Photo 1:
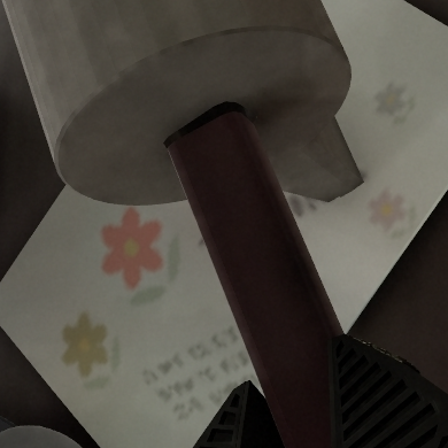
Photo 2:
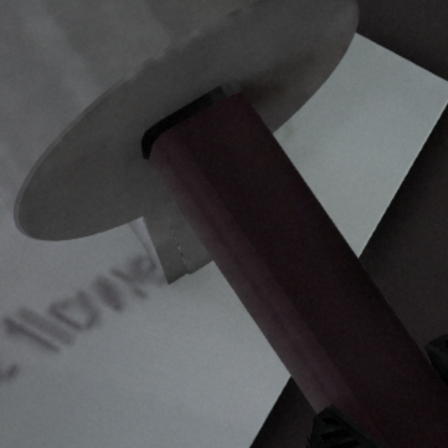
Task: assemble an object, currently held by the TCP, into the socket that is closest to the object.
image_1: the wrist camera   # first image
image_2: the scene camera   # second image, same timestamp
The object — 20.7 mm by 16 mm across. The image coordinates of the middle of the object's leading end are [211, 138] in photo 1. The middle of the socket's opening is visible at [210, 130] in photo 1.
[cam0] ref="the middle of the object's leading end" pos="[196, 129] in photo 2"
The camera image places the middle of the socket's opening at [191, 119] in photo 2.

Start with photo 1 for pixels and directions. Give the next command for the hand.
Twist the object 9° anticlockwise, as seen from its tail end. Then slide it straight in.
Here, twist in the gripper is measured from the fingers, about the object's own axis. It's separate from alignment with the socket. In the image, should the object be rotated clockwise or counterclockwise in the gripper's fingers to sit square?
counterclockwise
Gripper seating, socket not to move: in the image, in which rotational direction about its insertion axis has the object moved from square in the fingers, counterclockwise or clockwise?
Clockwise
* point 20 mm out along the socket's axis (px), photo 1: [238, 199]
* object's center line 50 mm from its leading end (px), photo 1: [287, 320]
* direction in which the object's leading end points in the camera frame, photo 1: [-0.38, -0.89, 0.25]
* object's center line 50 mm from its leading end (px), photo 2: [343, 344]
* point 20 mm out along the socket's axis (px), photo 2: [249, 204]
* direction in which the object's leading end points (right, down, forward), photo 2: [-0.56, -0.80, 0.21]
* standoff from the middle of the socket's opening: 0.002 m
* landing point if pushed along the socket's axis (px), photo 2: [190, 119]
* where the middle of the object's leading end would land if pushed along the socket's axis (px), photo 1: [208, 130]
